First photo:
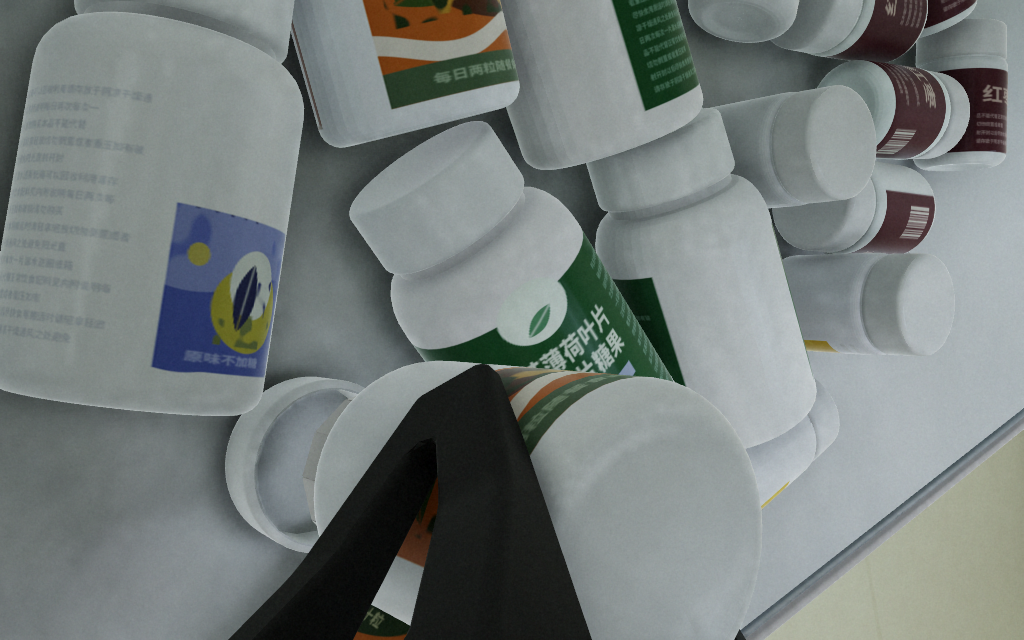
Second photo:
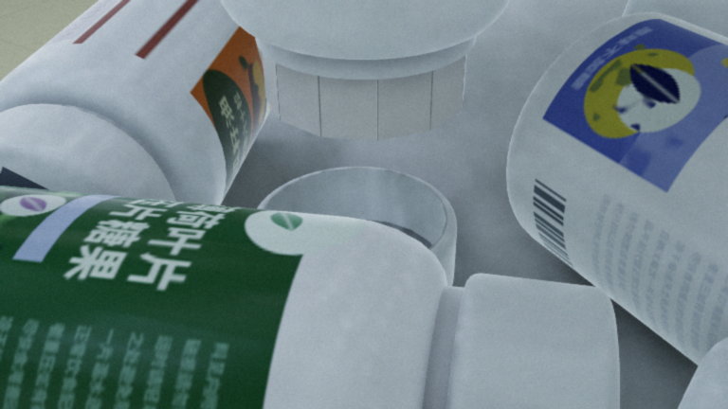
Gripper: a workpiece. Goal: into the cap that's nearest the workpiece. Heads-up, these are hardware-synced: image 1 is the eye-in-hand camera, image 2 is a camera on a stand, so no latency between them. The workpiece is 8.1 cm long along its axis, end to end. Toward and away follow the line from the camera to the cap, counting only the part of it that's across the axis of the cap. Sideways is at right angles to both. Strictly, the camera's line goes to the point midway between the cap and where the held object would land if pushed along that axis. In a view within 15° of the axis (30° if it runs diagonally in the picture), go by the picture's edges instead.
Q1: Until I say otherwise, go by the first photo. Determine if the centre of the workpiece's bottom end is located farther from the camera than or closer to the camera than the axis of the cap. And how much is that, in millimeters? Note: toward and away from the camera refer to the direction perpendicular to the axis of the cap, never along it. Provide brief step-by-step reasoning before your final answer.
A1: The first photo: leading end at (381, 471), cap at (330, 467)
The second photo: leading end at (366, 92), cap at (352, 216)
Let g be the gap along the axis, d the offset away from the first photo's camera, and s the offset downward in the first photo
s ≈ -2.5 mm
In the first photo it looks 9.9 mm out along the axis: 0.46 g + 0.89 d + 0.01 s = 9.9
In the second photo it looks 21.2 mm out along the axis: 0.83 g - 0.14 d + 0.55 s = 21.2
Solving: g = 26.7 mm, d = -2.7 mm
Answer: closer, 2.7 mm
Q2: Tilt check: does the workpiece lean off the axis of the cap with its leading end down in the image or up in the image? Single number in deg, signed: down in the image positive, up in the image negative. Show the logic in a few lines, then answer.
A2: Leading end at (381, 471)
50 mm back along its center line: (527, 514)
If it were straight, that would be at (530, 519)
The difference has a component of 4.2 px up in the image
At about 6.3 px/mm, that's 4.2 / 6.3 = 0.7 mm
Its back end leans asin(0.7 / 50) = 1° that way, so its leading end points down in the image
Answer: 1
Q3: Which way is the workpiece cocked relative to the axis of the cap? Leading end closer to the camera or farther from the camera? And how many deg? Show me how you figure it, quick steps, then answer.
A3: Leading end at (381, 471)
50 mm back along its center line: (527, 514)
If it were straight, that would be at (530, 519)
The difference has a component of 4.6 px closer to the camera
At about 4.78 px/mm, that's 4.6 / 4.78 = 1.0 mm
Its back end leans asin(1.0 / 50) = 1° that way, so its leading end points farther from the camera
Answer: farther, 1 degree
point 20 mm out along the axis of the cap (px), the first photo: (372, 481)
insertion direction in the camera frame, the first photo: [-0.59, -0.03, 0.80]
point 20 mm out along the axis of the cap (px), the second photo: (348, 123)
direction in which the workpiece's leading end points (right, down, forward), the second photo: [0.01, 0.83, 0.56]
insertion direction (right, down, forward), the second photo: [0.03, 0.83, 0.55]
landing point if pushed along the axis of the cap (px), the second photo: (370, 220)
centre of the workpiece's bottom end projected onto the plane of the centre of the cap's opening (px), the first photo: (323, 453)
